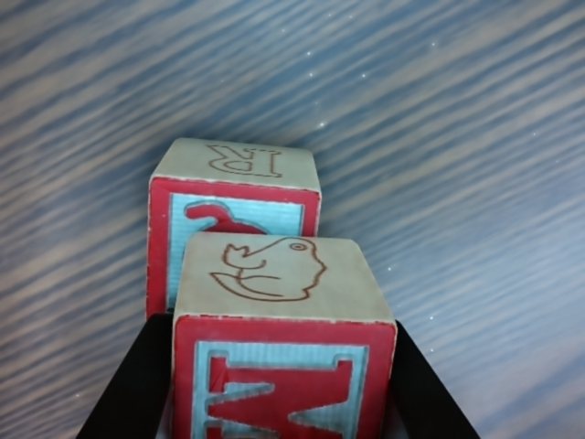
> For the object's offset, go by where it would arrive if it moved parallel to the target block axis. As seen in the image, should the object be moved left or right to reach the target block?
Left
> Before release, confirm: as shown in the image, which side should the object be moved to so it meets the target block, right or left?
Left
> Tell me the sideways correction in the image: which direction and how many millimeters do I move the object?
Left, 7 mm
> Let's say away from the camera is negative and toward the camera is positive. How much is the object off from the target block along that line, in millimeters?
-8 mm
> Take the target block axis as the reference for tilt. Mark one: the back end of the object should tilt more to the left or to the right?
left
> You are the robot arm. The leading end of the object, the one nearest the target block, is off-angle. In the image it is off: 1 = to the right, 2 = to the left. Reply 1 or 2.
2
